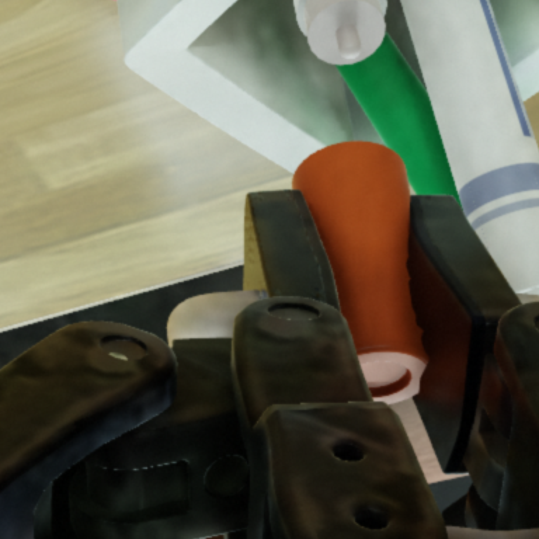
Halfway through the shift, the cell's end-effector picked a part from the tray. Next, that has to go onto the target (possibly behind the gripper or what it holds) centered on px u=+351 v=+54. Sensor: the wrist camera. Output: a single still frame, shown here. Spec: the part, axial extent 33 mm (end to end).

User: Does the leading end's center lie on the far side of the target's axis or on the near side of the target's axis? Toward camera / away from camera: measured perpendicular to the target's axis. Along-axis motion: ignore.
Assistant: near side
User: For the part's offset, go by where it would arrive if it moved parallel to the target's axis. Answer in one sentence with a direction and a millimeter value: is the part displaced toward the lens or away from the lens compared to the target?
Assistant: It is displaced 3 mm toward the lens.
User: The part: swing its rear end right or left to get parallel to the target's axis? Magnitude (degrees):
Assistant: right, 4°
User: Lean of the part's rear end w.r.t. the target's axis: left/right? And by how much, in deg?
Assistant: left, 4°
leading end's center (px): [348, 177]
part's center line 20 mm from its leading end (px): [364, 295]
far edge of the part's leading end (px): [357, 211]
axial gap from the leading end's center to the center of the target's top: 26 mm
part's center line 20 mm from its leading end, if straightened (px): [374, 292]
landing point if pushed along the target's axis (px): [319, 51]
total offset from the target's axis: 5 mm
